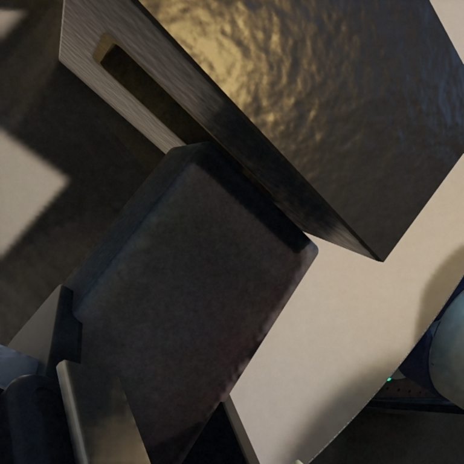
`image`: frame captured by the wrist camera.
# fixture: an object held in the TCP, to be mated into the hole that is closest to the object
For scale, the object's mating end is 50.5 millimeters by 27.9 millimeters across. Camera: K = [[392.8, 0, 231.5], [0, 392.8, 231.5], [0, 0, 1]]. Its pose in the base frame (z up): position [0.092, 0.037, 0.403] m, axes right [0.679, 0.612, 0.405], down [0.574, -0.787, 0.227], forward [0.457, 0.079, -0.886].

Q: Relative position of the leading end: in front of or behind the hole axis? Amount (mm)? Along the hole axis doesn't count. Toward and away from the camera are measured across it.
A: behind, 7 mm

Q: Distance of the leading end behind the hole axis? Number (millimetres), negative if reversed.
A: +7

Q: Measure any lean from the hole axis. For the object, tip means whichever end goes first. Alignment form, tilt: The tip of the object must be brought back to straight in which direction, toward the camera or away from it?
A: The tip must be brought back 7° toward the camera.

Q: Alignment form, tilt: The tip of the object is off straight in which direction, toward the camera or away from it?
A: The tip is off straight by 7° away from the camera.

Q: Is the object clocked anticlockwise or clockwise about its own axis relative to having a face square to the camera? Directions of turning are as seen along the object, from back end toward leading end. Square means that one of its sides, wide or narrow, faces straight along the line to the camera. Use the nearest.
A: clockwise

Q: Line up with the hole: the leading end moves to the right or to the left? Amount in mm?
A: left, 26 mm

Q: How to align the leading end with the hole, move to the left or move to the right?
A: left

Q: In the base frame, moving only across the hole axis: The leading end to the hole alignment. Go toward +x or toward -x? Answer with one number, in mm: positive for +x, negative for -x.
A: -27

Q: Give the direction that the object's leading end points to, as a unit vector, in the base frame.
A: [0.01, 0.99, -0.12]

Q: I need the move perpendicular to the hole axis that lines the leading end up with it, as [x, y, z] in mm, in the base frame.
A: [-27.2, 0.0, -2.0]

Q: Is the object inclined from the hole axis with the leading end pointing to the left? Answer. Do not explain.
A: yes

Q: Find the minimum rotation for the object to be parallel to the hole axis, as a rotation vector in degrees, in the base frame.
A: [7, 0, 1]

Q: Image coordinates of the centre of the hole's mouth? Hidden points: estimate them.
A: [185, 129]

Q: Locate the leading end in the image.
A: [248, 196]

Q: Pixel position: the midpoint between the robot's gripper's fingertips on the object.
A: [124, 357]

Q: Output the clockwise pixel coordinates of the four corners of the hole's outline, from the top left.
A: [114, 40], [275, 197], [229, 183], [98, 63]

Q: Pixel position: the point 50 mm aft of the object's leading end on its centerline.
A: [149, 334]

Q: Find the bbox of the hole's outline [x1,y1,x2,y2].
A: [98, 40, 275, 197]

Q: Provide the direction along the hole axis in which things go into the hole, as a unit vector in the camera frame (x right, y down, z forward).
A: [0.61, -0.79, 0.08]

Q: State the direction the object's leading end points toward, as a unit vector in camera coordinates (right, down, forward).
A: [0.57, -0.80, 0.19]

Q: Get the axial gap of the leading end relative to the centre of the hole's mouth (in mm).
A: 2 mm

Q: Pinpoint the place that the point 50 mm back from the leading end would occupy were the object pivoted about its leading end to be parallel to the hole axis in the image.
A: [145, 327]

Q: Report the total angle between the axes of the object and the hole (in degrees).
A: 7°
